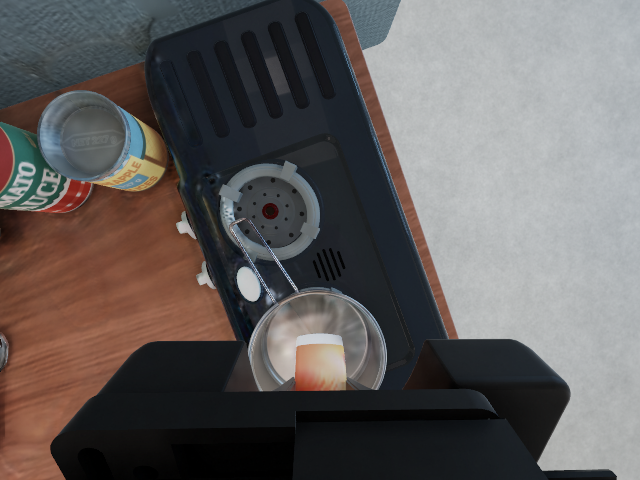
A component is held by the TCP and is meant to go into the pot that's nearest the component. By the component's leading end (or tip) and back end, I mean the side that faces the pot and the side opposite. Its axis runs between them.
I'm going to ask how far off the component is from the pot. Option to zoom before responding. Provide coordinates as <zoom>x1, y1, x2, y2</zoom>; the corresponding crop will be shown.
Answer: <zoom>200, 260, 420, 480</zoom>
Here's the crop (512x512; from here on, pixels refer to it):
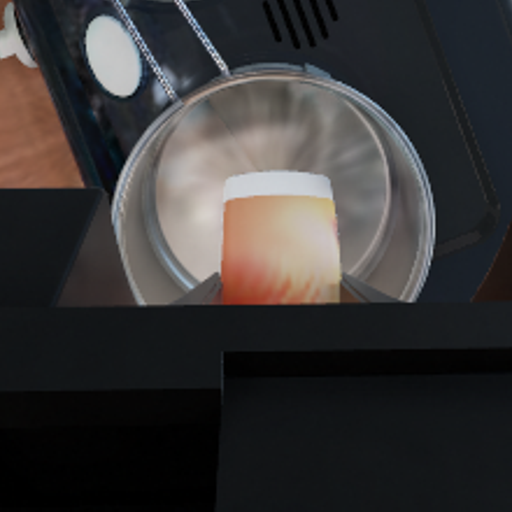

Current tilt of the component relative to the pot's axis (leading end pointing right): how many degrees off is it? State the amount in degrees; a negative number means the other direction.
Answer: -0.3

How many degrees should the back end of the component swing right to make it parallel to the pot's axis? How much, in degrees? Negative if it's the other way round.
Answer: -0.3

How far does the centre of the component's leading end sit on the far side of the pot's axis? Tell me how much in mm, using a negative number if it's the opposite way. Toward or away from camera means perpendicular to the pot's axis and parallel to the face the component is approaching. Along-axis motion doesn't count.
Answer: 0.5
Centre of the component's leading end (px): [277, 281]
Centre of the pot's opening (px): [274, 232]
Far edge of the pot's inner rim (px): [282, 382]
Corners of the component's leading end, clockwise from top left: [224, 169], [328, 168], [329, 393], [224, 396]
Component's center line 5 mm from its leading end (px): [277, 291]
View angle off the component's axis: 27.1°
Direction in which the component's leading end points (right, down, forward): [-0.03, 0.03, 1.00]
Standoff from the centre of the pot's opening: 24.4 mm
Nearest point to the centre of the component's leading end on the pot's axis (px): [277, 279]
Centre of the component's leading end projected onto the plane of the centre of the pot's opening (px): [274, 234]
